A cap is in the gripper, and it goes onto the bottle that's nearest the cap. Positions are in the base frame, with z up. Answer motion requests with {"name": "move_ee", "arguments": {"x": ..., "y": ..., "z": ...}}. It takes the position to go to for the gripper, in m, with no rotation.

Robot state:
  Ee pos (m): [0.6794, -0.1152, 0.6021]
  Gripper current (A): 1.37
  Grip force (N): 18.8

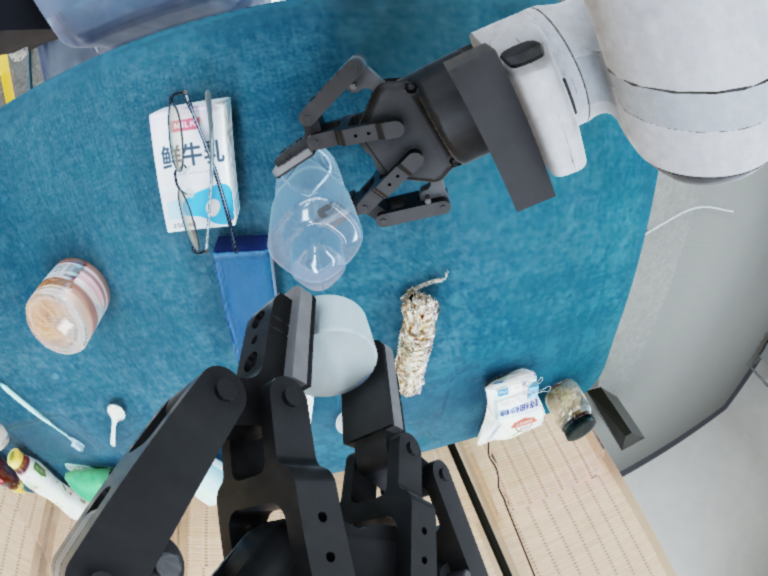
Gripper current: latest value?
1.37 A
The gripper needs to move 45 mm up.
{"name": "move_ee", "arguments": {"x": 0.6794, "y": -0.1152, "z": 0.6471}}
